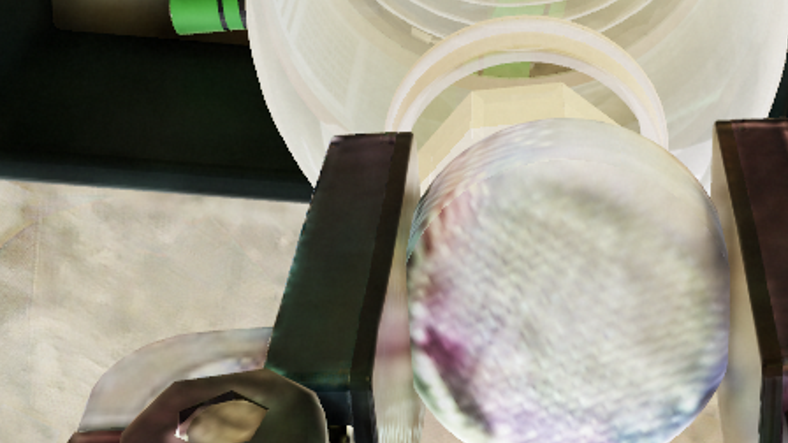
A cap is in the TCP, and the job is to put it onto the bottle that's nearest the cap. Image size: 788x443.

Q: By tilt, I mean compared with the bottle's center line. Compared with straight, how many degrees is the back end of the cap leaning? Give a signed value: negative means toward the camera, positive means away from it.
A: -11°

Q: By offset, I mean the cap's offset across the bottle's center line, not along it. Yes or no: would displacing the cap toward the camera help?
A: No

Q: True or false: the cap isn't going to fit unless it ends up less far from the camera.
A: False
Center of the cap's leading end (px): [565, 274]
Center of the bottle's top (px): [528, 222]
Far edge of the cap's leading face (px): [572, 422]
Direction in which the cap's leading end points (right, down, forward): [-0.01, -0.32, 0.95]
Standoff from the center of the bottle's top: 14.7 mm
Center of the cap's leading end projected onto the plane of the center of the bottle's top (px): [558, 188]
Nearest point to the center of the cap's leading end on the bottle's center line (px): [532, 311]
